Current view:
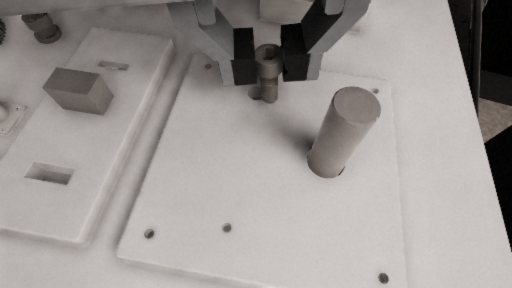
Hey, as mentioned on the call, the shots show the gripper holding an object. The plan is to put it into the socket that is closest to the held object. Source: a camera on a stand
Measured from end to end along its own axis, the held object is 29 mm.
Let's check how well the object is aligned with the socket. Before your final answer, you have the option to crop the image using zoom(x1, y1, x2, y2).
zoom(220, 40, 320, 140)
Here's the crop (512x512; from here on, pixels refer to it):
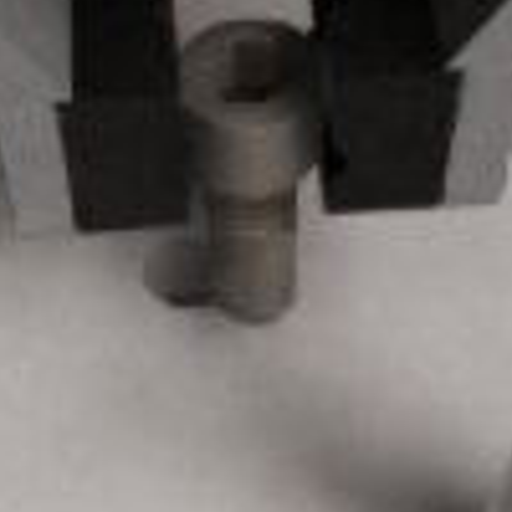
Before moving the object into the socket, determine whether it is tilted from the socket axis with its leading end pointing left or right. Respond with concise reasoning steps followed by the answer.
Leading end at [253, 294]
20 mm back along its center line: [251, 146]
If it were straight, that would be at [268, 147]
The difference has a component of 17.2 px left
At about 11.7 px/mm, that's 17.2 / 11.7 = 1.5 mm
Its tail end leans asin(1.5 / 20) = 4° that way, so its leading end points right
Answer: Right
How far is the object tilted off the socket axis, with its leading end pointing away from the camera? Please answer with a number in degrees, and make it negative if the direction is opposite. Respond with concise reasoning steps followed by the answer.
Leading end at [253, 294]
20 mm back along its center line: [251, 146]
If it were straight, that would be at [268, 147]
The difference has a component of 0.1 px toward the camera
At about 8.68 px/mm, that's 0.1 / 8.68 = 0.0 mm
Its tail end leans asin(0.0 / 20) = 0° that way
Answer: 0
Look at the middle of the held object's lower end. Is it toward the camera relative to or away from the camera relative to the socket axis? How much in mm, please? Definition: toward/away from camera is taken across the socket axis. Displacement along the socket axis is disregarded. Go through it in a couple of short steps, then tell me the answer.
Leading end at [253, 294], socket at [186, 272]
Gap along the axis ≈ 2.9 mm
Pushed straight in, it lands at [251, 313]
Its miss has a component of 36.7 px toward the camera
Scale that way ≈ 7.91 px/mm
Offset = 36.7 / 7.91 = 4.6 mm
Answer: 4.6 mm toward
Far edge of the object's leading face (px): [254, 261]
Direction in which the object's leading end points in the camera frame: [0.05, 0.49, 0.87]
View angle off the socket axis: 39°
